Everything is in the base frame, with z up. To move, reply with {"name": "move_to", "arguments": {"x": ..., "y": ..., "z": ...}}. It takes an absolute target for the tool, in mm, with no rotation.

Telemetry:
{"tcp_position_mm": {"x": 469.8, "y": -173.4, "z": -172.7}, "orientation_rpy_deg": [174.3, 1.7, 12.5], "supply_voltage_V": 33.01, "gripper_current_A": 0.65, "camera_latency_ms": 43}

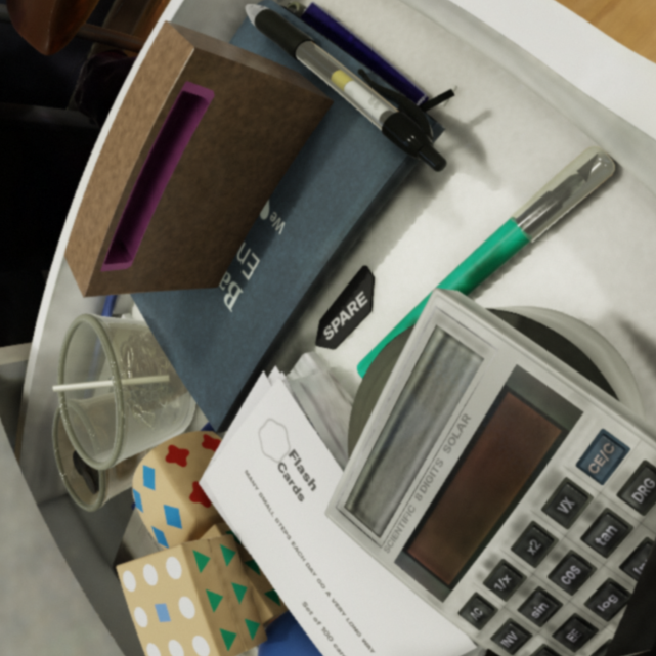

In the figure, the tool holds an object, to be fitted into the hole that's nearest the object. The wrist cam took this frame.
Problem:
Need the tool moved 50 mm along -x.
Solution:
{"name": "move_to", "arguments": {"x": 419.8, "y": -173.4, "z": -172.7}}
